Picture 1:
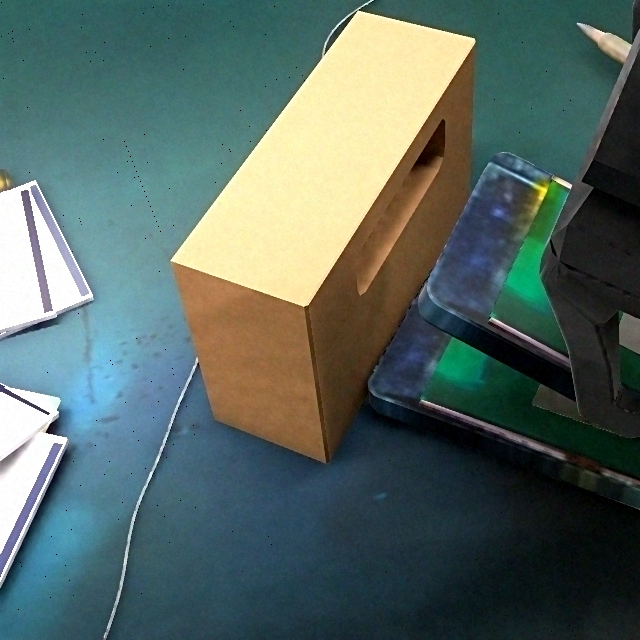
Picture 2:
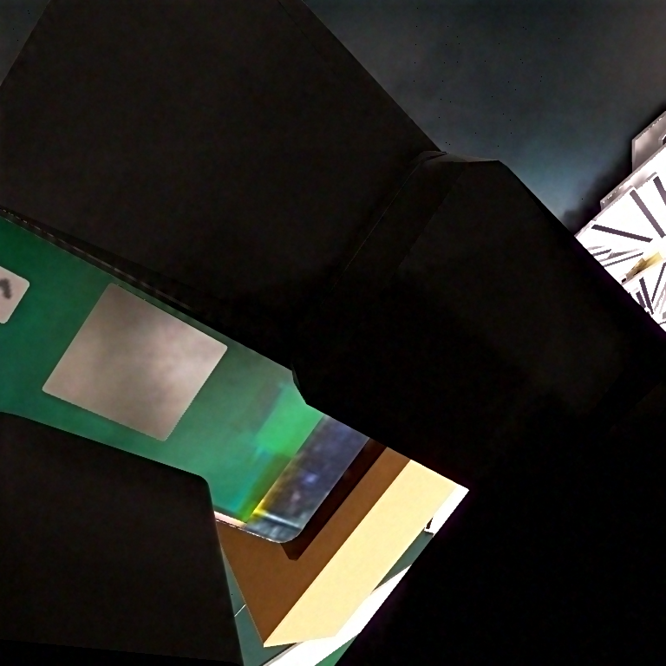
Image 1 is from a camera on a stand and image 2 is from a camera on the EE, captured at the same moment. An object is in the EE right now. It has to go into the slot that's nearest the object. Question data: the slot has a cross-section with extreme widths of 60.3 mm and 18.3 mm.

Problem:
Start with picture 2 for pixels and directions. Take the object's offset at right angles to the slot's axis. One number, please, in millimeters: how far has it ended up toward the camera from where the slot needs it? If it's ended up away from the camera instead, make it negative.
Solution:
+17.6 mm
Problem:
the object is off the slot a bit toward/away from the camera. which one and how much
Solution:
toward, 17.6 mm
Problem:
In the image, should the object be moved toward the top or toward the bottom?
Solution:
Bottom
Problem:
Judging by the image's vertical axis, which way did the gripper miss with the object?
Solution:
Up
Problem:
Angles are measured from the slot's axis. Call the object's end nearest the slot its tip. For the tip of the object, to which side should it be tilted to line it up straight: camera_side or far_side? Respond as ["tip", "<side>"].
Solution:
["tip", "far_side"]
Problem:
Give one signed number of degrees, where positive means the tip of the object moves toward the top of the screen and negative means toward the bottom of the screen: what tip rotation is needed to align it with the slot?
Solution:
7
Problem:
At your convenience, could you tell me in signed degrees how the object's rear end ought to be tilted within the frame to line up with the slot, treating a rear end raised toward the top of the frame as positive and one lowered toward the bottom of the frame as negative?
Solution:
-7°
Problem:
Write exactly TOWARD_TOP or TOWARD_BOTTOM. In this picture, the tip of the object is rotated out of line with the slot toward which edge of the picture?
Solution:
TOWARD_BOTTOM
